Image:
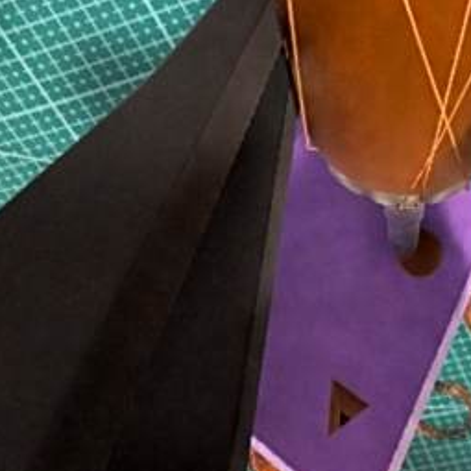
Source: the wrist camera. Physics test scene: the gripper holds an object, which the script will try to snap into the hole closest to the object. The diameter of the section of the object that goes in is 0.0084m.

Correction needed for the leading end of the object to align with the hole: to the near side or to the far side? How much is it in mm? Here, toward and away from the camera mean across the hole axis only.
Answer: near side, 1.7 mm

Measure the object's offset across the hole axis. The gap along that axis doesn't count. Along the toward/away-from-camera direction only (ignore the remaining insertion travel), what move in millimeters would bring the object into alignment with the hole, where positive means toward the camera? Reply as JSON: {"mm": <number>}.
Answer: {"mm": 1.7}

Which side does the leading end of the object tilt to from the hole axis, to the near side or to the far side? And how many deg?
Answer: far side, 1°

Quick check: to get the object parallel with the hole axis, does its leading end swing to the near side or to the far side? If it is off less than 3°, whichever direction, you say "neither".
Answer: neither

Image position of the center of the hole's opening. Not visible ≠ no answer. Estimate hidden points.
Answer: (419, 251)

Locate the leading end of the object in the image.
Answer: (403, 241)

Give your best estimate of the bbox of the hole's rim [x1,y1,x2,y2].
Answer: [398, 229, 440, 275]

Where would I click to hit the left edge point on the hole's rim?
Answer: (398, 250)

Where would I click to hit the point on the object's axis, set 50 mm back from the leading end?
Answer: (406, 122)

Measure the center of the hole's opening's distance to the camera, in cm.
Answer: 14.6 cm

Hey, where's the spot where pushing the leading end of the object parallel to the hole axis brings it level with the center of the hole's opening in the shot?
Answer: (403, 242)

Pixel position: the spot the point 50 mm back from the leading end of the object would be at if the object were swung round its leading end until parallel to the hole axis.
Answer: (407, 117)

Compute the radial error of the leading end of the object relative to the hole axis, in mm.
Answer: 4.1 mm

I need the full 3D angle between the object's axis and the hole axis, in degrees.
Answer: 1°
